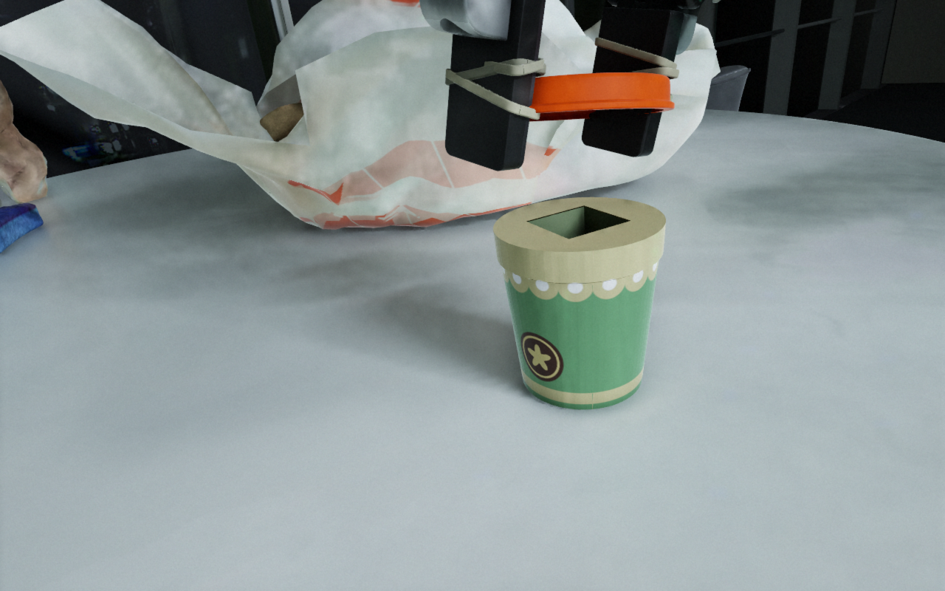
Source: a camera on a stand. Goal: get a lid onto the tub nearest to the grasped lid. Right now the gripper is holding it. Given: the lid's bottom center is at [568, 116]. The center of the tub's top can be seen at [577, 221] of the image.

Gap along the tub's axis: 27.6 mm
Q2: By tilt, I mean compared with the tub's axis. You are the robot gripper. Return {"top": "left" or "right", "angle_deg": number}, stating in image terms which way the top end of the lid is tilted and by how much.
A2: {"top": "right", "angle_deg": 2}
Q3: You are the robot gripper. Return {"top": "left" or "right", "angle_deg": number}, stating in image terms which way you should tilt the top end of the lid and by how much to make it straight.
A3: {"top": "left", "angle_deg": 2}
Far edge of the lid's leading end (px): [568, 119]
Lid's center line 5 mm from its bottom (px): [568, 95]
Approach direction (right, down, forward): [0.10, 0.90, 0.42]
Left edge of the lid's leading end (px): [470, 121]
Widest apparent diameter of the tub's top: 173 px
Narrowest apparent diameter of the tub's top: 54 px
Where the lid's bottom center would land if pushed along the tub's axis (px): [571, 217]
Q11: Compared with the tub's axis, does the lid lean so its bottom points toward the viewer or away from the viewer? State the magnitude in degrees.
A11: Toward, 11°
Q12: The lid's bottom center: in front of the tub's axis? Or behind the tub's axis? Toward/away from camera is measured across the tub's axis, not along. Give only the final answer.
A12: Behind
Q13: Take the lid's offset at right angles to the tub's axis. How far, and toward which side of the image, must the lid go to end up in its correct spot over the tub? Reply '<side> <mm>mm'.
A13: right 1.4mm
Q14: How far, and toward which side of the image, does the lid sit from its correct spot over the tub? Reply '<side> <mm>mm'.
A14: left 1.4mm
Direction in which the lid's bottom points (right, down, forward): [0.05, 0.97, 0.26]
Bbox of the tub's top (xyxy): [493, 196, 666, 251]
